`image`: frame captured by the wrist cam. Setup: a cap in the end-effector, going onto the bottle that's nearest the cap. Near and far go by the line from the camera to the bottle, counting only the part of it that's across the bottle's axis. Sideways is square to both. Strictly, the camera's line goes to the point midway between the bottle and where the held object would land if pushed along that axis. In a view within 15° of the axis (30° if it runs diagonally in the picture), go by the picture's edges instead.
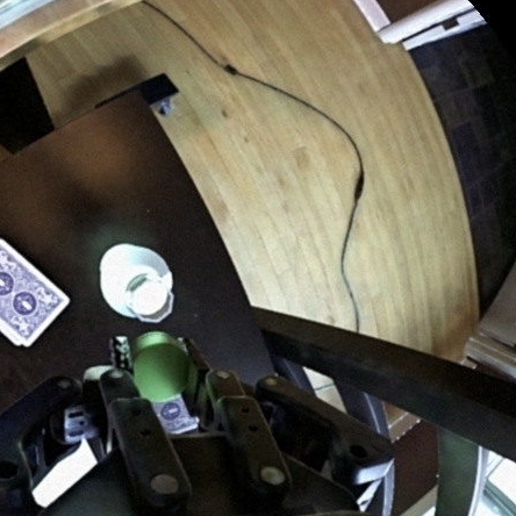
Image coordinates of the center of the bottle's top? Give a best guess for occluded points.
[152, 301]

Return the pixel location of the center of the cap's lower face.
[154, 360]

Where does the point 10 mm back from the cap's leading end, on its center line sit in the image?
[158, 369]

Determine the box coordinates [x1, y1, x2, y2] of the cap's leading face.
[124, 332, 183, 388]

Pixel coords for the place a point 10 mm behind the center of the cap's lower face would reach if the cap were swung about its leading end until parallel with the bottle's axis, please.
[157, 369]

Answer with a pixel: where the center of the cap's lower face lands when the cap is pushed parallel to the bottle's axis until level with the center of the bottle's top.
[146, 344]

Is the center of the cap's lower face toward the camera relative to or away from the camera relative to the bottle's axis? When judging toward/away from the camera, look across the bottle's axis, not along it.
Away

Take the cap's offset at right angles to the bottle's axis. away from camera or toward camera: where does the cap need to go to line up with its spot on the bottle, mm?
toward camera, 18.3 mm

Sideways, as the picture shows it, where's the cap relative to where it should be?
Too far left

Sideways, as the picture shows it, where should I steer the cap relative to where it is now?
Further right

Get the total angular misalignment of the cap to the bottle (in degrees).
0 degrees
